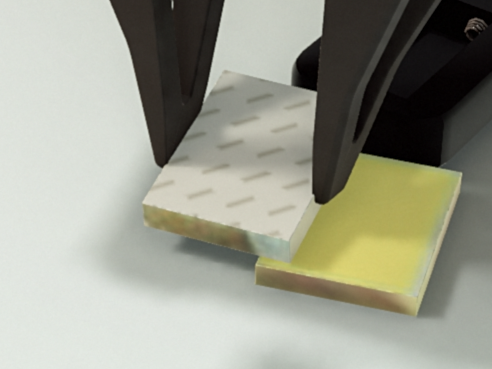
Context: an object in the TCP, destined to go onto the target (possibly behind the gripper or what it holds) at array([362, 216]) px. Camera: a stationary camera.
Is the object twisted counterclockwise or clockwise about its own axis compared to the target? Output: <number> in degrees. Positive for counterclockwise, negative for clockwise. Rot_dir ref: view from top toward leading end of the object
-6.1

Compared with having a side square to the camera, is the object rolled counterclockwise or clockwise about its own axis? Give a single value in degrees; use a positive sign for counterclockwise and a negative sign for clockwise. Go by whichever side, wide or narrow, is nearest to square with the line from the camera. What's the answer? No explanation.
-23.1

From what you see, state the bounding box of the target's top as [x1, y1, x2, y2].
[256, 144, 462, 295]

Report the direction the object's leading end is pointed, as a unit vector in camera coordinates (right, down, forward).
[-0.02, 0.68, 0.74]

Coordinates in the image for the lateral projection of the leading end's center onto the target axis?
(363, 204)

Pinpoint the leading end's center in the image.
(256, 175)

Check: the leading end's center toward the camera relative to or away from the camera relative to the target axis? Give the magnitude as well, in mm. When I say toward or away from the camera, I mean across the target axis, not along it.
away, 9 mm

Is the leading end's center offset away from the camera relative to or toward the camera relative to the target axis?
away

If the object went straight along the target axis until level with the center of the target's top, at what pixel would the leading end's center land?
(255, 187)

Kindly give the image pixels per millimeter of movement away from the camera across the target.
2.6

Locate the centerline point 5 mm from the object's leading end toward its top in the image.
(255, 159)

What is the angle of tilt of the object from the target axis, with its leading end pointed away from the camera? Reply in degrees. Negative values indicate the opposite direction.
7.3

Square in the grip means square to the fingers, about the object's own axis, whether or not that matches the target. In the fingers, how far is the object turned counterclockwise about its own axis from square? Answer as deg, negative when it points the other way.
0.5

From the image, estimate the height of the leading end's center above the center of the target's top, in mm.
4 mm

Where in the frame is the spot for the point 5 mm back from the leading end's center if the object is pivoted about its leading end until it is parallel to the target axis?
(257, 158)

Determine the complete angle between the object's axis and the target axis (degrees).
8.0°
